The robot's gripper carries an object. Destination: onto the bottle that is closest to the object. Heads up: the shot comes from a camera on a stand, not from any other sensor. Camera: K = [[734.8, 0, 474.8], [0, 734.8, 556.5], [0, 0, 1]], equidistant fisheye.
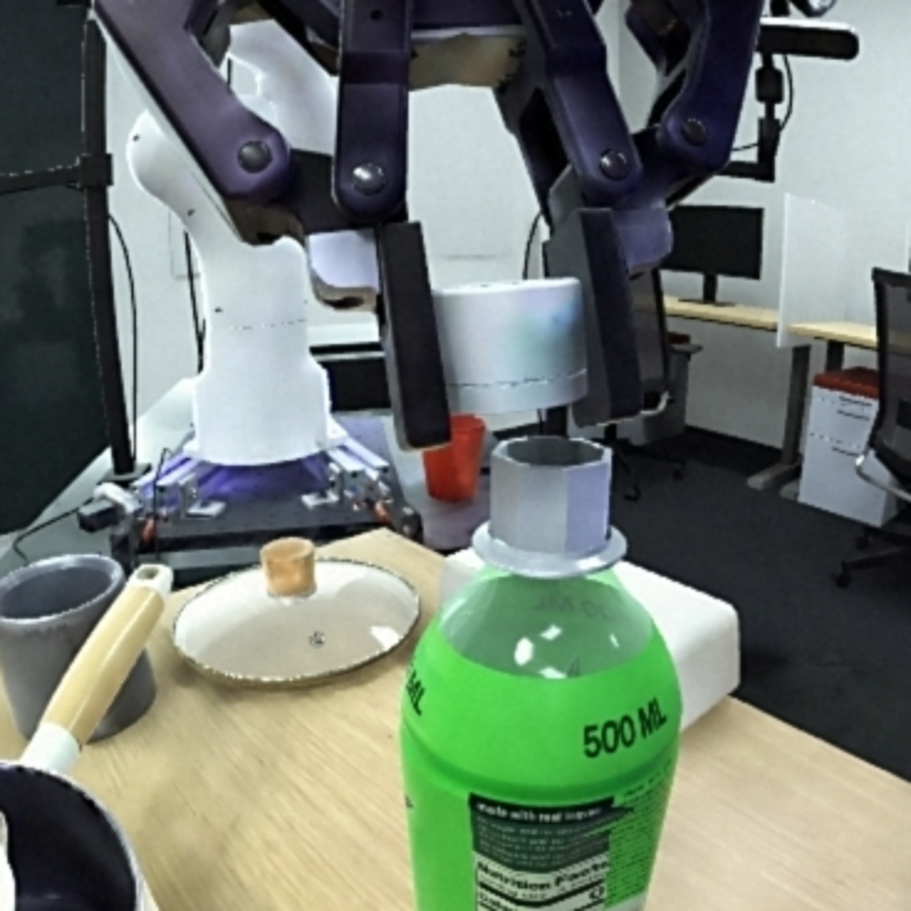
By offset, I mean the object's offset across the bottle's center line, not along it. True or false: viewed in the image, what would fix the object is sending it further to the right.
True
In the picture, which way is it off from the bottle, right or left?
left
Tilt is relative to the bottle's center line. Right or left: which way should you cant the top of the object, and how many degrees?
Right, 5 degrees
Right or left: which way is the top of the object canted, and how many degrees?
Left, 5 degrees
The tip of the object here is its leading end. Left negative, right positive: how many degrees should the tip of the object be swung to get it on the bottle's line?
-5°
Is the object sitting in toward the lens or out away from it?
in
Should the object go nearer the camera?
No
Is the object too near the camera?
Yes
